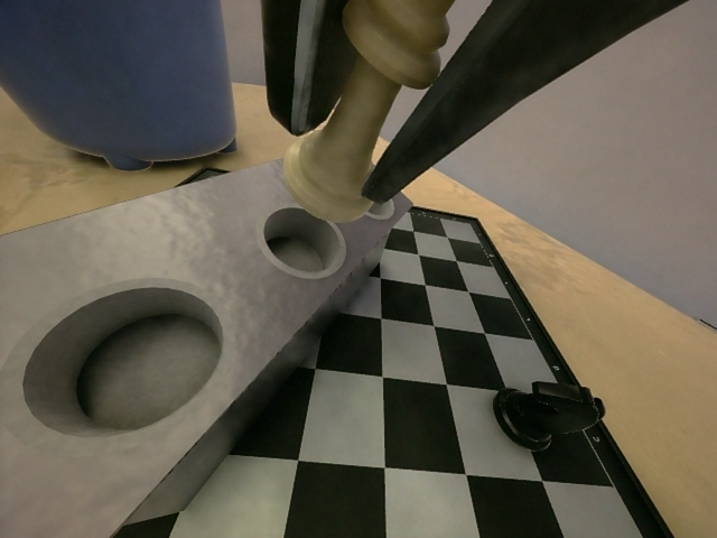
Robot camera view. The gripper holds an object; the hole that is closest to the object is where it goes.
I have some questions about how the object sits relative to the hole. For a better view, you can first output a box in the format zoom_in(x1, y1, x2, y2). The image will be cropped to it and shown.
zoom_in(80, 0, 520, 440)
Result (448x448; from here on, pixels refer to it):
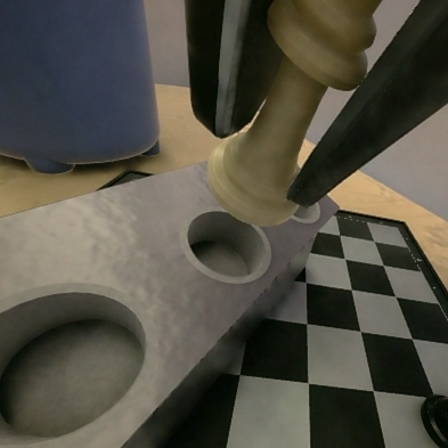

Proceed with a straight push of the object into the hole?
No. Swing the object's tail end 2.2 degrees right and 10.1 degrees to the far side, pivoting on its leading end. Shift the object 1 mm right. Then slide it straight in.
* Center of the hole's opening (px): [229, 241]
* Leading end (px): [255, 187]
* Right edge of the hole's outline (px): [264, 260]
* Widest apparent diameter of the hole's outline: 83 px
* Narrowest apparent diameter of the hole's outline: 60 px
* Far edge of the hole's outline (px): [242, 218]
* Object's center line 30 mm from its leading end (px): [310, 63]
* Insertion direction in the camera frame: [-0.49, 0.48, 0.73]
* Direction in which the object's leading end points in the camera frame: [-0.42, 0.35, 0.84]
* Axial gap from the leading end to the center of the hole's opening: 26 mm
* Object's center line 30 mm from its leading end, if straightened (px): [320, 59]
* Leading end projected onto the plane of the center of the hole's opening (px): [227, 240]
